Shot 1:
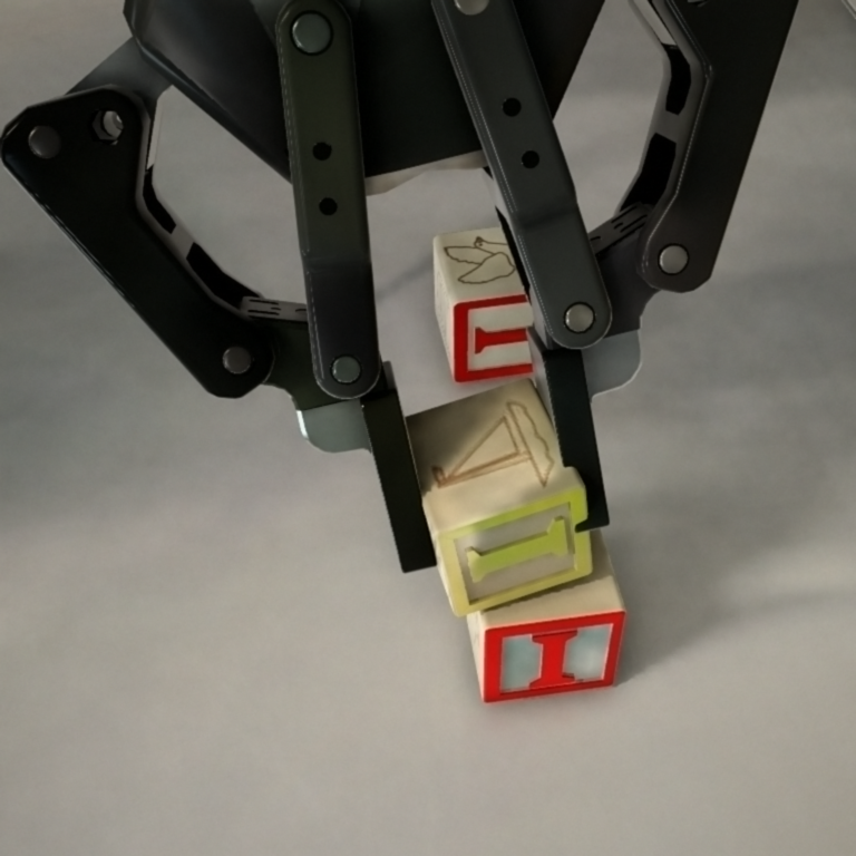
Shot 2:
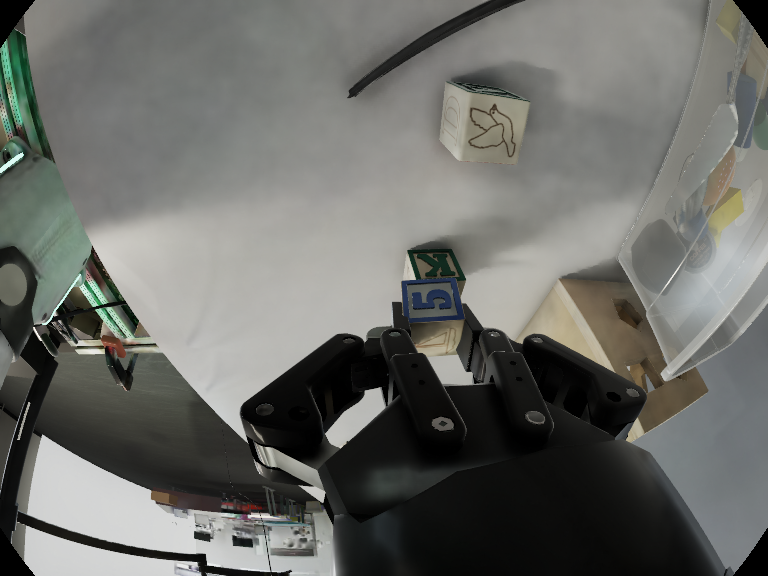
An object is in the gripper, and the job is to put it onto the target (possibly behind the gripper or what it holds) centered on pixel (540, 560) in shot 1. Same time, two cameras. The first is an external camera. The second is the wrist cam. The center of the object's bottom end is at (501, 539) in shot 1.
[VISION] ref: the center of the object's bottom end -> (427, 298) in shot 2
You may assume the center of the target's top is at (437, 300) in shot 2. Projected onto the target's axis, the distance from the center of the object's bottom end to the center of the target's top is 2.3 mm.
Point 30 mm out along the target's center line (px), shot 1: (547, 466)
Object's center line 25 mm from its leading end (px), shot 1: (487, 464)
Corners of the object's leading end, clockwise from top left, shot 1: (415, 507), (543, 466), (593, 574), (455, 619)
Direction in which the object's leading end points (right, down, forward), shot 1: [0.16, 0.66, 0.74]
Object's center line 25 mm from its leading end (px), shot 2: (432, 334)
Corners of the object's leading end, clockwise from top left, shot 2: (400, 280), (456, 277), (451, 314), (402, 317)
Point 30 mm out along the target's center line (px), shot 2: (451, 341)
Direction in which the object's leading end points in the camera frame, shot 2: [0.00, -0.71, 0.70]
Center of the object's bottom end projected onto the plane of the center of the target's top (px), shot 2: (426, 295)
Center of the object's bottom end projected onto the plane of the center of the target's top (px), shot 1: (501, 546)

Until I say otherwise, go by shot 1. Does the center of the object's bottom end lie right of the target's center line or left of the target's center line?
Left

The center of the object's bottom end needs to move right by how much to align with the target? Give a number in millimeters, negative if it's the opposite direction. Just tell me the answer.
8.5

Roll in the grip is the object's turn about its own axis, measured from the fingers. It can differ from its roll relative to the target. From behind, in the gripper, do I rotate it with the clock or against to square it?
with

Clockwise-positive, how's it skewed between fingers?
-6°

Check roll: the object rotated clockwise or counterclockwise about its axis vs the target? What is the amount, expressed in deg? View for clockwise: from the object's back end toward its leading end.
Counterclockwise, 8 degrees

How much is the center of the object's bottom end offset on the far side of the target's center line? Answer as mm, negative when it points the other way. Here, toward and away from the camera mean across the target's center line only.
3.1

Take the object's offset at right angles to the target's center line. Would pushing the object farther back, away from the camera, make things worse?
Yes

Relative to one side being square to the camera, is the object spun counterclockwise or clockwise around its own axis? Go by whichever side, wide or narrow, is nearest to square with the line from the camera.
Counterclockwise

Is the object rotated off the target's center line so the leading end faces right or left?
Right

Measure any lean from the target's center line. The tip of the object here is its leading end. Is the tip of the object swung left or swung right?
It's swung right.

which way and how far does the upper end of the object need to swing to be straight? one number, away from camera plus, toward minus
+2°

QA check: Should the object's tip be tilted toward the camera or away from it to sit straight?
The tip should be tilted 2° toward the camera.

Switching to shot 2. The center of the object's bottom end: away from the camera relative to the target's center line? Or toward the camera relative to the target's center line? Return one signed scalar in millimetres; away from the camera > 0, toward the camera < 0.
-7.5

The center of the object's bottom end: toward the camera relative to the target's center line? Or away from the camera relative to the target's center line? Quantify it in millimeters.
Toward, 7.5 mm

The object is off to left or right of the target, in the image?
Left

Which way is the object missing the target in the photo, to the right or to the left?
It's missing it to the left.
